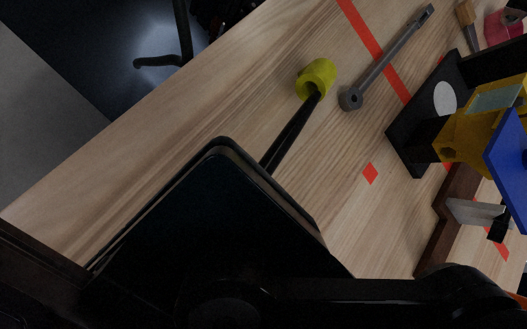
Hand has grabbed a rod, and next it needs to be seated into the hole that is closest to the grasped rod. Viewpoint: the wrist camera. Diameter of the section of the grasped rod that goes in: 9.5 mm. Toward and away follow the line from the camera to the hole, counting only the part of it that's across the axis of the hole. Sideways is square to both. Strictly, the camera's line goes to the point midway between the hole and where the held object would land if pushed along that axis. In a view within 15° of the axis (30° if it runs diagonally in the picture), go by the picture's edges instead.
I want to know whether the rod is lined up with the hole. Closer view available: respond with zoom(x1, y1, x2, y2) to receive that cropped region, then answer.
zoom(280, 50, 380, 150)
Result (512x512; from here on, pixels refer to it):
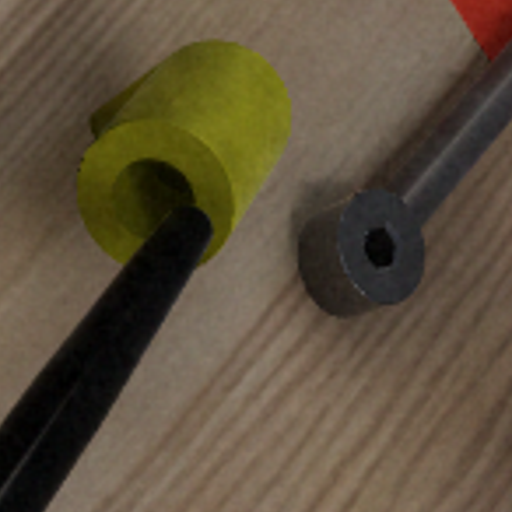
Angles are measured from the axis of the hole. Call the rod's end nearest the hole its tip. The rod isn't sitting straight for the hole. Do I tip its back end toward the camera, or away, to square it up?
Toward
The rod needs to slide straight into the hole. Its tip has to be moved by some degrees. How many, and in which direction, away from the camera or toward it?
5 degrees, away from the camera.
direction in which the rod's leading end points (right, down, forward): [0.50, -0.71, 0.50]
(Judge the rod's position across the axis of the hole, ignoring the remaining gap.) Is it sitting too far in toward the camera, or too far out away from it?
Too far in toward the camera
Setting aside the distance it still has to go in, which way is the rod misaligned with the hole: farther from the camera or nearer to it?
Nearer
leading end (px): [192, 222]
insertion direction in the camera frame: [0.47, -0.67, 0.58]
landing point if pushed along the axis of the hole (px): [203, 206]
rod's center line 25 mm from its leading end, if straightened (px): [134, 306]
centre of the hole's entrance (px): [152, 201]
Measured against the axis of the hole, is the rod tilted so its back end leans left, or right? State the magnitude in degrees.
0 degrees
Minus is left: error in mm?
7.1 mm
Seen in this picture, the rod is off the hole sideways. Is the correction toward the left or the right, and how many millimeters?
Toward the left, 7.1 mm
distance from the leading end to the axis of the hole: 8.4 mm
